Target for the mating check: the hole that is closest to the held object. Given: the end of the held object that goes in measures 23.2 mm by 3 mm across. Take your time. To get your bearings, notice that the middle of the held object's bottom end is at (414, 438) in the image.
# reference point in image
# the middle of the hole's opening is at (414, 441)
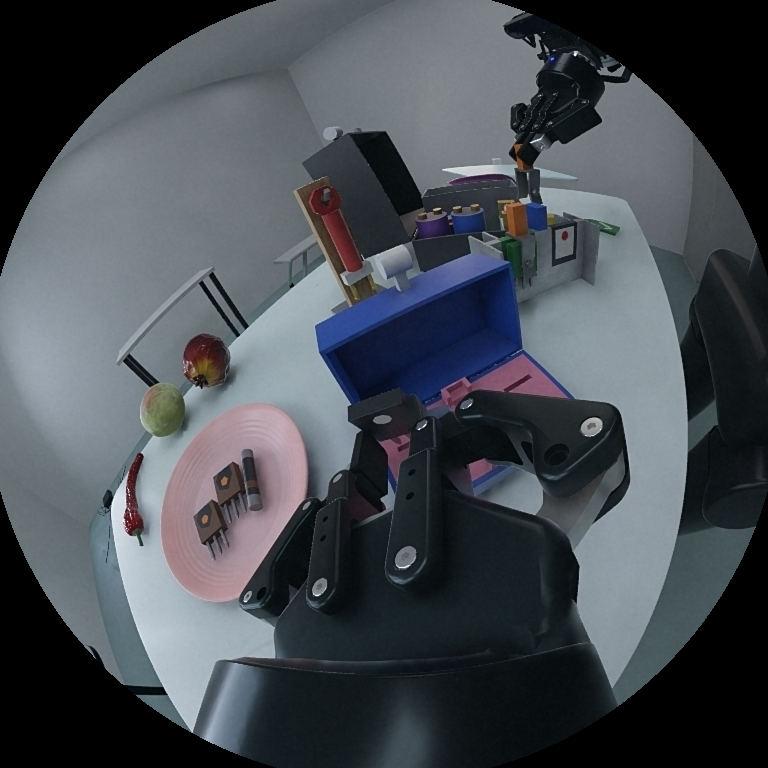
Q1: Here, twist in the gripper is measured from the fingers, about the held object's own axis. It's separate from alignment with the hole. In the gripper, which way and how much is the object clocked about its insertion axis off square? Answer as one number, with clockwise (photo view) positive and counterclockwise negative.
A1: 16.4°
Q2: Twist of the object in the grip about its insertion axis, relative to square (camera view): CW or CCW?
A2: CW
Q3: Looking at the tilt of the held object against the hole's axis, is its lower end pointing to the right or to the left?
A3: Right
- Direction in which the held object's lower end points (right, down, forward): [0.47, 0.47, 0.75]
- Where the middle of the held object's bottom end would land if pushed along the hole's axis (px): (416, 442)
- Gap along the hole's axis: 5 mm
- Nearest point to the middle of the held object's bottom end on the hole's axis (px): (412, 437)
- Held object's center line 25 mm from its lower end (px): (398, 425)
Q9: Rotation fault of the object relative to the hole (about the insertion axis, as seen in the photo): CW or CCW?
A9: CW
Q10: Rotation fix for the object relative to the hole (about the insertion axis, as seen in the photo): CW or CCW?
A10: CCW
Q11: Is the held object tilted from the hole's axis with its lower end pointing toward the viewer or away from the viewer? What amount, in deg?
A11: 5.0° away
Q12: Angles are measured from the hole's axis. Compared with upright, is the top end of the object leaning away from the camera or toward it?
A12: toward
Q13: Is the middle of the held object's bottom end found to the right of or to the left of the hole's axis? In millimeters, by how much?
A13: 1 mm right
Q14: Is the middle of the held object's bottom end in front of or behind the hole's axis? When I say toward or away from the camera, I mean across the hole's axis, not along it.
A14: In front
